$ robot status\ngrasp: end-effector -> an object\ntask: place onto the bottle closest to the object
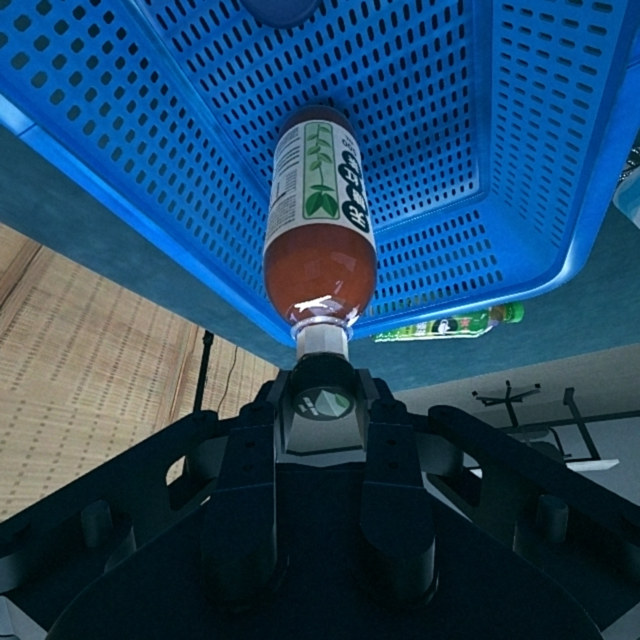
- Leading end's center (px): (323, 374)
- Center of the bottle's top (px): (322, 362)
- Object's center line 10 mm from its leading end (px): (323, 392)
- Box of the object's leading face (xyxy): [291, 354, 354, 393]
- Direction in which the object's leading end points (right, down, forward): [-0.01, -0.68, 0.74]
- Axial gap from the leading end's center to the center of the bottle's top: 5 mm
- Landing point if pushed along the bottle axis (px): (323, 364)
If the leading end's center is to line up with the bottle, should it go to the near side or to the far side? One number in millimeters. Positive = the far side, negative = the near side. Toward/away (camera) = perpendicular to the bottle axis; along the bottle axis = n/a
-3
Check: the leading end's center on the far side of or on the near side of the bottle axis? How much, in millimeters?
3 mm to the far side
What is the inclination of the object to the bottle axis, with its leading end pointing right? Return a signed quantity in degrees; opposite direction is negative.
0.2
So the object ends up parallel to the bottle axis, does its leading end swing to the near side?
Yes
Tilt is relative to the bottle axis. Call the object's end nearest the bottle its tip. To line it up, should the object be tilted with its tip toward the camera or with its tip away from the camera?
Tilt it 15.6° with its tip toward the camera.
